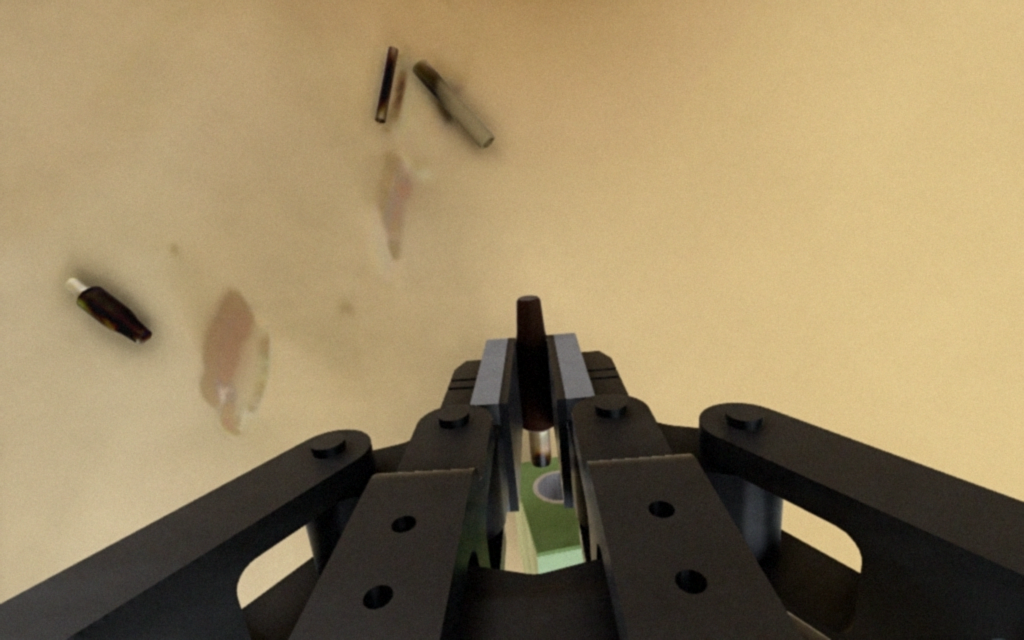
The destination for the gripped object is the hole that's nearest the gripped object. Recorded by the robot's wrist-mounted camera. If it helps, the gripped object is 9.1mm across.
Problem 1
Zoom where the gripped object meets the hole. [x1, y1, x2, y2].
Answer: [440, 340, 670, 570]
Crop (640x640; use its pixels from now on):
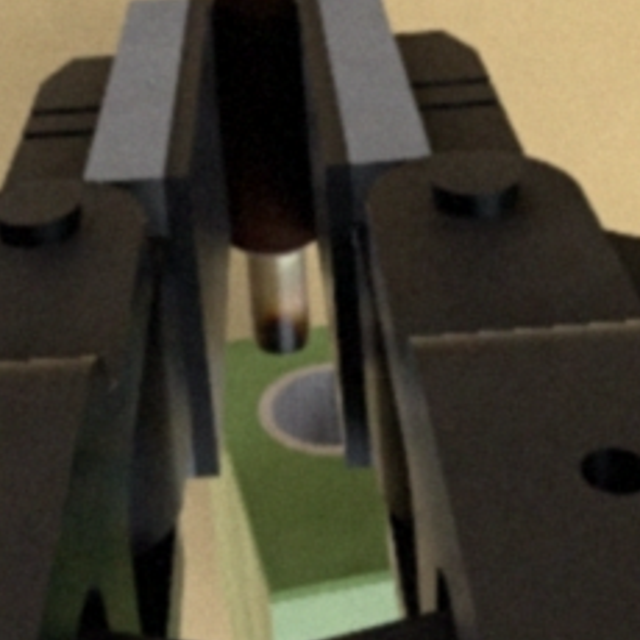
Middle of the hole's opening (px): (333, 406)
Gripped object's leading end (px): (281, 339)
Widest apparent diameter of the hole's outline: 124 px
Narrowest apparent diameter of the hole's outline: 75 px
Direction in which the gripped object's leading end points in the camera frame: [0.09, 0.95, 0.30]
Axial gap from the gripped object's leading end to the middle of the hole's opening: 6.2 mm
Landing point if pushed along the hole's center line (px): (286, 397)
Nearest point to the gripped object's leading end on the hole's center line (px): (328, 347)

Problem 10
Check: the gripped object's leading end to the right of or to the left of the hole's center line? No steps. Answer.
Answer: Left

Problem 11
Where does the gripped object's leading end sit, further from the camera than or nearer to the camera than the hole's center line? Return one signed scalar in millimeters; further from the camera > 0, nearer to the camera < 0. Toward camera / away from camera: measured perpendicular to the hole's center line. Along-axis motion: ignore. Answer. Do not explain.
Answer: 1.8

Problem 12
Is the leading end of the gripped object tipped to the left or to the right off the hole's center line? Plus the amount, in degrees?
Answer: 0 deg
